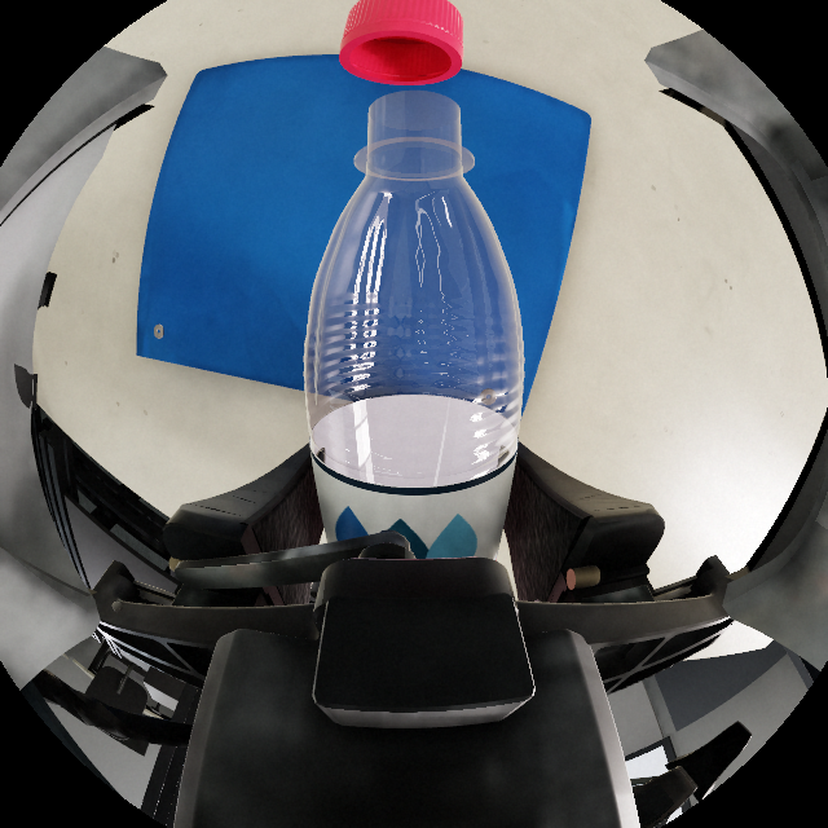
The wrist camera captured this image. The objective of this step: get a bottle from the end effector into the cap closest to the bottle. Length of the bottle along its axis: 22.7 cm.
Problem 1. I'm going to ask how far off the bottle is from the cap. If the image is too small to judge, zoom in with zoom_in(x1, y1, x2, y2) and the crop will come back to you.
zoom_in(150, 0, 590, 440)
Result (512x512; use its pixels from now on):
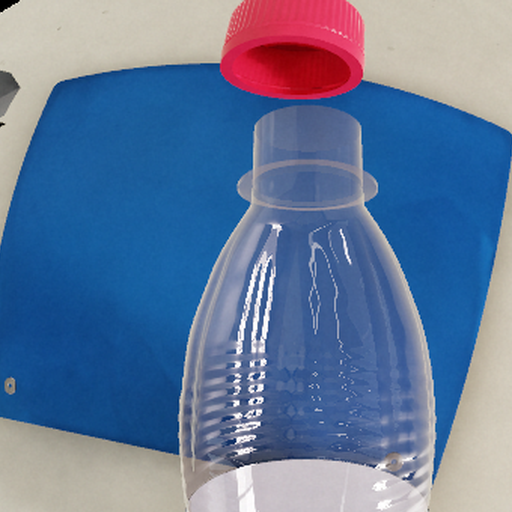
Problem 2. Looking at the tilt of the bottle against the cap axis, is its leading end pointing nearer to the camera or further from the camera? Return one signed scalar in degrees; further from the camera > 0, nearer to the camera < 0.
7
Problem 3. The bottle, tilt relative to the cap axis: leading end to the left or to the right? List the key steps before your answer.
Leading end at (307, 130)
50 mm back along its center line: (307, 322)
If it were straight, that would be at (291, 320)
The difference has a component of 14.2 px to the right
At about 4.22 px/mm, that's 14.2 / 4.22 = 3.4 mm
Its back end leans asin(3.4 / 50) = 4° that way, so its leading end points to the left
So: left
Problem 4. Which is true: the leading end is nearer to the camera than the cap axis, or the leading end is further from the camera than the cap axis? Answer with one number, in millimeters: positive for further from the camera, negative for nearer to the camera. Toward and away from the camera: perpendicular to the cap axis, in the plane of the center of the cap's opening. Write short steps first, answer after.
Leading end at (307, 130), cap at (291, 71)
Gap along the axis ≈ 12.9 mm
Pushed straight in, it lands at (312, 89)
Its miss has a component of 16.6 px further from the camera
Scale that way ≈ 1.85 px/mm
Offset = 16.6 / 1.85 = 9.0 mm
So: 9.0
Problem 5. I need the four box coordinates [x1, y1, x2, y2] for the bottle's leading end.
[254, 104, 361, 151]
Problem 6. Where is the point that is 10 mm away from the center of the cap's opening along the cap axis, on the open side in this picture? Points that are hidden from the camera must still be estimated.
(287, 104)
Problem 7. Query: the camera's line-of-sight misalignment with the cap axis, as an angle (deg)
58
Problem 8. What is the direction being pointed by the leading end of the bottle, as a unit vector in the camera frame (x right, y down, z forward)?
[0.00, -0.93, -0.38]
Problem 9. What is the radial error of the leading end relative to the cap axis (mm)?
10.4
